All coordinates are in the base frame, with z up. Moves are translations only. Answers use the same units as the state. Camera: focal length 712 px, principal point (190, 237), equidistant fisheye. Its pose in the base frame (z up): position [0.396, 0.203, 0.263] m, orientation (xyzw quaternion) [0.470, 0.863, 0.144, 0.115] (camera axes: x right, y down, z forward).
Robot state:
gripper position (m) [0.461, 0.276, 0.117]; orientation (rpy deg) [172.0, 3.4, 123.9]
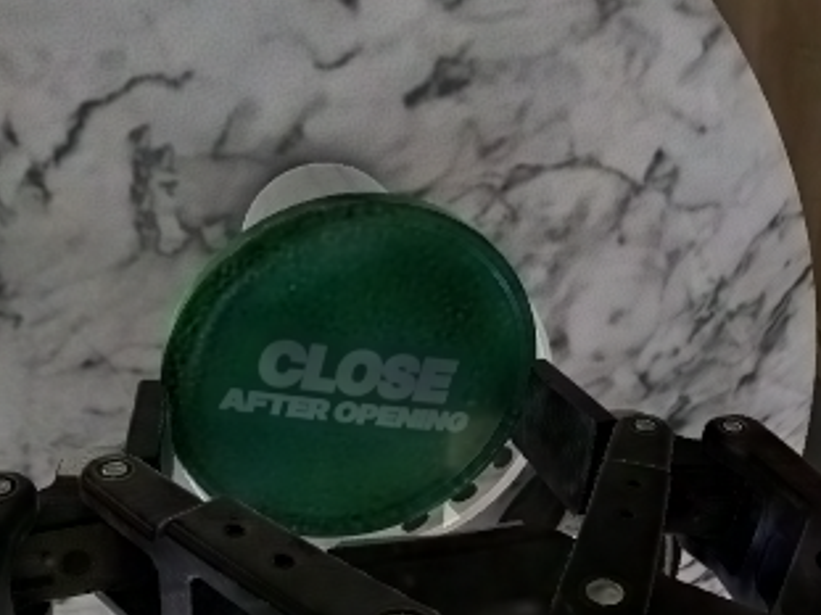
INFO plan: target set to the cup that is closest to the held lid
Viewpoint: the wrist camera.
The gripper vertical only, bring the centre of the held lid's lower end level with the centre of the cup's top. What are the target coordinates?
[0.461, 0.276, 0.113]
